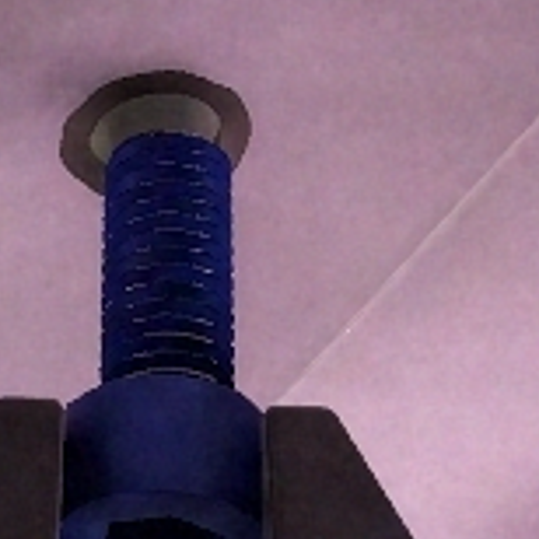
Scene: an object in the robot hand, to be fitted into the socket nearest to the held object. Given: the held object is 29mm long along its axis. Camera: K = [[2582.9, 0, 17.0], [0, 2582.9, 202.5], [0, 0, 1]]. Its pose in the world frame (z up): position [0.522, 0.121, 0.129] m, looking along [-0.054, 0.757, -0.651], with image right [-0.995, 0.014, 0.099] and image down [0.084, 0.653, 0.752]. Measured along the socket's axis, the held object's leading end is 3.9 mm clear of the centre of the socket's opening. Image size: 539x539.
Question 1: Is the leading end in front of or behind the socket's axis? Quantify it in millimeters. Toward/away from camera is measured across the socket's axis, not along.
1.7 mm in front
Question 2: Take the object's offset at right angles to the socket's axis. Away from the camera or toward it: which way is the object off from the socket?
toward
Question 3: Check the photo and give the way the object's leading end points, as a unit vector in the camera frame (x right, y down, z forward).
[0.06, -0.79, 0.61]
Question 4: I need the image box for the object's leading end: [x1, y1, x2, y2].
[104, 123, 232, 203]
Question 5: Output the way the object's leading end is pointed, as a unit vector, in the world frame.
[-0.16, -0.06, -0.99]
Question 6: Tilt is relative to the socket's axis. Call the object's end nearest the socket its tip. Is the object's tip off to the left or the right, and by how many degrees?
The right, 10°
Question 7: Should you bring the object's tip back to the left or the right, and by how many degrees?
The left, 10°
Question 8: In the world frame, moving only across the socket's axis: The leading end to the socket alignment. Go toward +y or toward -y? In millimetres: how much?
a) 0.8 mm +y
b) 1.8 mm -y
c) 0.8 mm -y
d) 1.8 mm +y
d
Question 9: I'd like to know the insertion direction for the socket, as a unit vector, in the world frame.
[0.00, 0.00, -1.00]
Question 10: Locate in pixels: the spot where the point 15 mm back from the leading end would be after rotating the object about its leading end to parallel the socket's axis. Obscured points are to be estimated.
[202, 347]
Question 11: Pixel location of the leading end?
[168, 164]
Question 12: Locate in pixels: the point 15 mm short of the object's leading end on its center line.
[162, 356]
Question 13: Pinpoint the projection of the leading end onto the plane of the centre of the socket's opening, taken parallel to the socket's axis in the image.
[160, 120]
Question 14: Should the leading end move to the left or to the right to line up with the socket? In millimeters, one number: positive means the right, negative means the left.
-0.5
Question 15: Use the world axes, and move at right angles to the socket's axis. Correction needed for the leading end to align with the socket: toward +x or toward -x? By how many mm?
0.2 mm +x
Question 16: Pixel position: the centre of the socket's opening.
[155, 139]
